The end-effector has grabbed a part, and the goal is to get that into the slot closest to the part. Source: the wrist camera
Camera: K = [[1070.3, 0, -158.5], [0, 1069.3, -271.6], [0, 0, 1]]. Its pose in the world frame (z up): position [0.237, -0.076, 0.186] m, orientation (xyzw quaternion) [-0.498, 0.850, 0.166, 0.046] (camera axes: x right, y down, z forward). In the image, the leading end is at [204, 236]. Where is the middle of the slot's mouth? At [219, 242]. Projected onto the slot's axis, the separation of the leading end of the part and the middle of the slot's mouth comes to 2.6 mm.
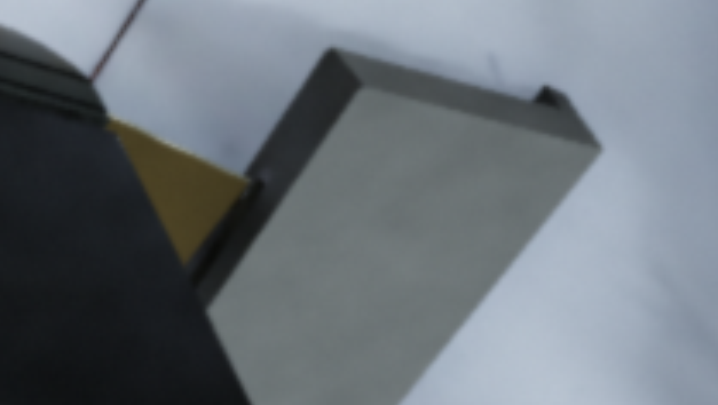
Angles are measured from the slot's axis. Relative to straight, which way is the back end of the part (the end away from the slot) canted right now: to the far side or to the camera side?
Far side

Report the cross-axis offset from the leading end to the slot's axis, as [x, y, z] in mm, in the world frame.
[-0.2, 0.1, 0.3]

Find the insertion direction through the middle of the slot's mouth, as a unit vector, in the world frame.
[-0.74, -0.54, -0.40]

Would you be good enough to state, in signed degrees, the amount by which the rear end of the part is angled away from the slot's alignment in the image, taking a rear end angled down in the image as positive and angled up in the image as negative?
-12°

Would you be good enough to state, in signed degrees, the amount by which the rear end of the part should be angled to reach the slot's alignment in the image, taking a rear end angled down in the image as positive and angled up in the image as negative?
+12°

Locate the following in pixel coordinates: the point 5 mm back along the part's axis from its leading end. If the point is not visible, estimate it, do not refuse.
[174, 222]

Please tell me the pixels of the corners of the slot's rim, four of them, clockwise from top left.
[258, 175], [265, 185], [182, 307], [177, 296]

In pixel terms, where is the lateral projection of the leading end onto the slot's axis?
[205, 239]

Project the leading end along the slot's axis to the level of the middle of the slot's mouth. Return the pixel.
[219, 239]

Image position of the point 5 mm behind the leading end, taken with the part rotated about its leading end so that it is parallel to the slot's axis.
[176, 230]
